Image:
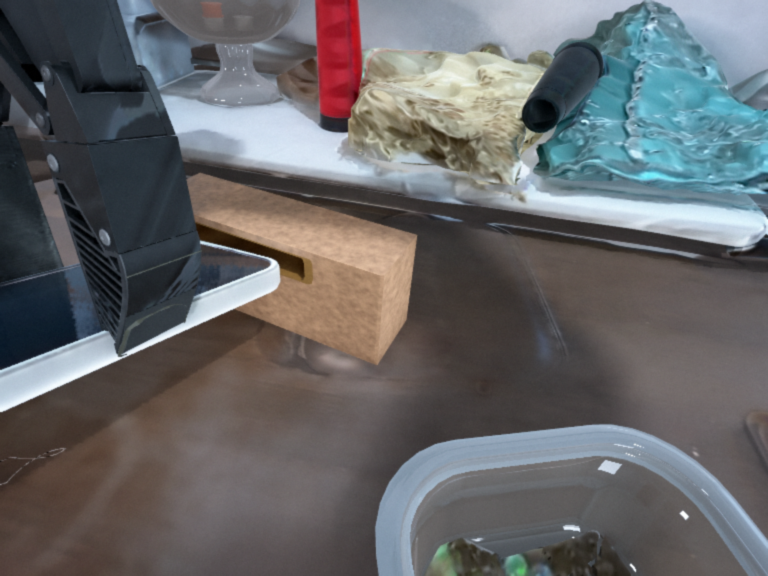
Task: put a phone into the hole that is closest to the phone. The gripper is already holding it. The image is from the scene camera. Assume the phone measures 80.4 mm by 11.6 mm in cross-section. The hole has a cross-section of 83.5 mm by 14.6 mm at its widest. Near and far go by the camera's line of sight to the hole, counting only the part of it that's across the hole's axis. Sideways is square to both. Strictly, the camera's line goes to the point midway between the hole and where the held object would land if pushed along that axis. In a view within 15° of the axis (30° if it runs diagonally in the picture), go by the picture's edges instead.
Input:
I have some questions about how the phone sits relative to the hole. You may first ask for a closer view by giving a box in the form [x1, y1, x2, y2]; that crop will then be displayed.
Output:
[0, 90, 450, 540]
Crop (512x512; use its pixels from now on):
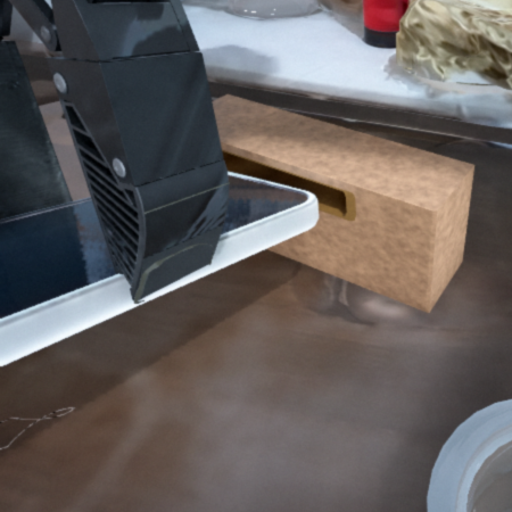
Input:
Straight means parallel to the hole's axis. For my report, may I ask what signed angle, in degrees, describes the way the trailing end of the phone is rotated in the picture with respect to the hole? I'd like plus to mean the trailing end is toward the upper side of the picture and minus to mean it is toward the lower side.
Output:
+14°
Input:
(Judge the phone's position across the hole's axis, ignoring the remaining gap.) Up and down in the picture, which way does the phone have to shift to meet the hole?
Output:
Up
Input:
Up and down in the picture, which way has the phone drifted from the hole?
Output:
Down
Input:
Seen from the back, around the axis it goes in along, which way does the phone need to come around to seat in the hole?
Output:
Clockwise
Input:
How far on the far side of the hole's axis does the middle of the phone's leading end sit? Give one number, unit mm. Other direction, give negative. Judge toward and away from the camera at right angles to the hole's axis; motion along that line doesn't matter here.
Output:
-1.1
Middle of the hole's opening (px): x=271, y=180
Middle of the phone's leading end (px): x=268, y=190
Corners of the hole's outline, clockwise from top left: x=200, y=144, x=345, y=192, x=347, y=218, x=207, y=169
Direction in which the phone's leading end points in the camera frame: [0.52, -0.32, 0.79]
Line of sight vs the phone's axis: 53°
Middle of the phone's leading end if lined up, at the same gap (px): x=262, y=186
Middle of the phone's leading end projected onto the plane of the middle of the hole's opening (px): x=276, y=184
